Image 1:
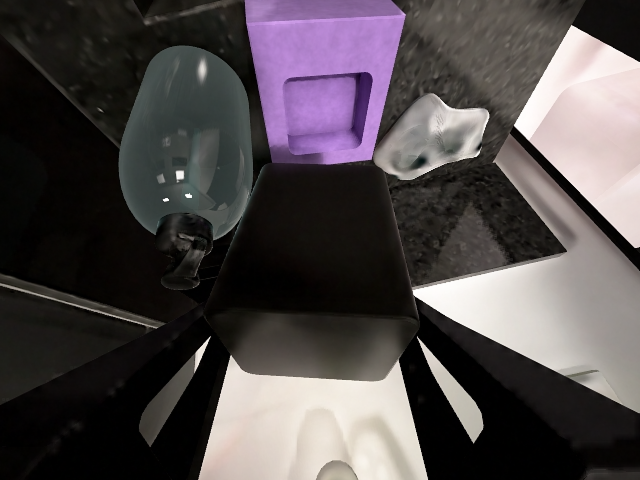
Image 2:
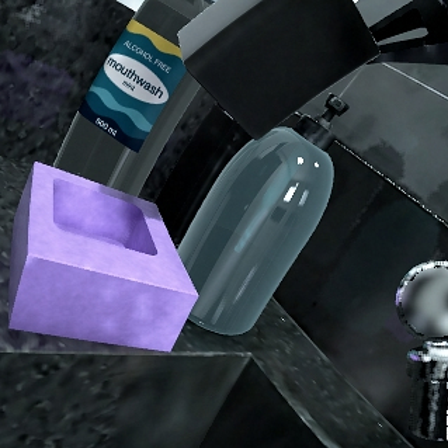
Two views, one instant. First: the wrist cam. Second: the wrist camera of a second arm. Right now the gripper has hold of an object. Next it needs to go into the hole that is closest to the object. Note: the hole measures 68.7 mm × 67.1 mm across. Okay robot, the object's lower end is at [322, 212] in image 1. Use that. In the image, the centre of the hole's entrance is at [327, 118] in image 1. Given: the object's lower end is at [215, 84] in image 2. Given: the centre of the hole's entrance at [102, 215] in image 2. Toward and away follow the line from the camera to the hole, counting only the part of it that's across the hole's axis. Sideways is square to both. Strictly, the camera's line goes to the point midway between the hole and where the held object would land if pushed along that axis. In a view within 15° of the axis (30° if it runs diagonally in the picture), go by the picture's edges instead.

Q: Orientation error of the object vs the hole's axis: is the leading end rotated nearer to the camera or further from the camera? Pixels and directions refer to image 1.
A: Further
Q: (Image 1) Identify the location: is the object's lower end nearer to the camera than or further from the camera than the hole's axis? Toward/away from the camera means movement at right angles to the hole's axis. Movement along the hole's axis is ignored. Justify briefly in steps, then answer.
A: Image 1: leading end at [322, 212], hole at [327, 118]
Image 2: leading end at [215, 84], hole at [102, 215]
Let g be the gap along the axis, d the offset away from image 1's camera, and s the offset to the right in image 1
s ≈ -21.8 mm
In image 1 it looks 48.0 mm out along the axis: 0.56 g + 0.83 d + 0.07 s = 48.0
In image 2 it looks 92.5 mm out along the axis: 0.93 g + 0.32 d - 0.2 s = 92.5
Solving: g = 96.7 mm, d = -5.6 mm
Answer: Nearer
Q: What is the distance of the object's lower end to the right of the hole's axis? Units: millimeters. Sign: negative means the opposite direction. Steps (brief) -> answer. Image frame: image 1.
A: Leading end at [322, 212], hole at [327, 118]
Gap along the axis ≈ 97.3 mm
Pushed straight in, it lands at [300, 120]
Its miss has a component of 26.4 px to the left
Scale that way ≈ 1.21 px/mm
Offset = 26.4 / 1.21 = 21.8 mm
Answer: -21.8
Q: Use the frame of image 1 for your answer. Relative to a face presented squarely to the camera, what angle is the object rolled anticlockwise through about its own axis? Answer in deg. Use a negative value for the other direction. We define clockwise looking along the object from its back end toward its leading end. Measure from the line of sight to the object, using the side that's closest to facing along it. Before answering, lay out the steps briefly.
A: Across its leading end, its midline runs from [268, 210] to [377, 214]
Square to the camera, that would run from [267, 208] to [376, 216]
So it's rolled about 3° anticlockwise
Answer: 3
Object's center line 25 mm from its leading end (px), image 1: [320, 241]
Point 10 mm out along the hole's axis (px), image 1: [329, 125]
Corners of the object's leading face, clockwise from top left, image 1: [258, 161], [387, 165], [369, 249], [274, 245]
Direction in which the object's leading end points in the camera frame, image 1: [0.05, -0.72, 0.69]
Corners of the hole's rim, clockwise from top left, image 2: [53, 176], [140, 206], [160, 257], [53, 227]
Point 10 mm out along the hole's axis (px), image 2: [109, 200]
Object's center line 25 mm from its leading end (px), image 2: [250, 57]
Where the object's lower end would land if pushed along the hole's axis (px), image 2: [133, 225]
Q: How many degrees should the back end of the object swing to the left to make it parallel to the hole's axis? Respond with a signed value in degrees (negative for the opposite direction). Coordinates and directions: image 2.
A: 17
